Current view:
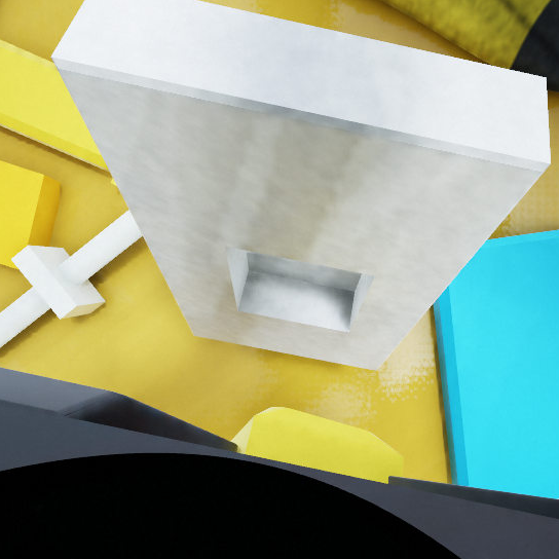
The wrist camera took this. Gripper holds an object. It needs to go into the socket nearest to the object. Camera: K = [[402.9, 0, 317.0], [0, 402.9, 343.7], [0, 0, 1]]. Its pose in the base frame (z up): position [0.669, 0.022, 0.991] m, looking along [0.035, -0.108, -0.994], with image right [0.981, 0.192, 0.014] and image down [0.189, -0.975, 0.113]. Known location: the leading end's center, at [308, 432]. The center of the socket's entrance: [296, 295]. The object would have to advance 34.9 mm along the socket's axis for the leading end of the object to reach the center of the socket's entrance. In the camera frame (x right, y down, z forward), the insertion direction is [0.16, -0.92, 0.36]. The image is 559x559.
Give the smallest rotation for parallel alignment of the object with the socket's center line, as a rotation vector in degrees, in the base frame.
[7, 0, 1]
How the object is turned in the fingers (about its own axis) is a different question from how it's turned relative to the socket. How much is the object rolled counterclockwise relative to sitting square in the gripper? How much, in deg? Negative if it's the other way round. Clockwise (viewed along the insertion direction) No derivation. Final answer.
-11
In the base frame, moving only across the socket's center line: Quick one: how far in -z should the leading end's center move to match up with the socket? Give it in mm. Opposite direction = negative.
+0.2
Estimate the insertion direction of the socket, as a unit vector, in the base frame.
[0.00, 0.89, -0.46]
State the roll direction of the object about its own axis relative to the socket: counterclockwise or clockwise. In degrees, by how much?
14° clockwise
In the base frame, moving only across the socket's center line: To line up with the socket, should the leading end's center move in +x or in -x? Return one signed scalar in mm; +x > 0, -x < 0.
-9.5
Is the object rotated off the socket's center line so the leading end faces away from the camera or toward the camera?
Away
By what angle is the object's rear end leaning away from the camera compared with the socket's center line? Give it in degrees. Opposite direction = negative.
-7
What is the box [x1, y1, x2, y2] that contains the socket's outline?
[224, 246, 374, 332]
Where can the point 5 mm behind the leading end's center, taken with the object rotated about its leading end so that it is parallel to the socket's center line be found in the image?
[305, 453]
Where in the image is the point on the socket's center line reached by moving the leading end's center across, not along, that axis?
[269, 424]
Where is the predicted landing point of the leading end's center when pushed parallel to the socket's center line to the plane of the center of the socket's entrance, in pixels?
[331, 302]
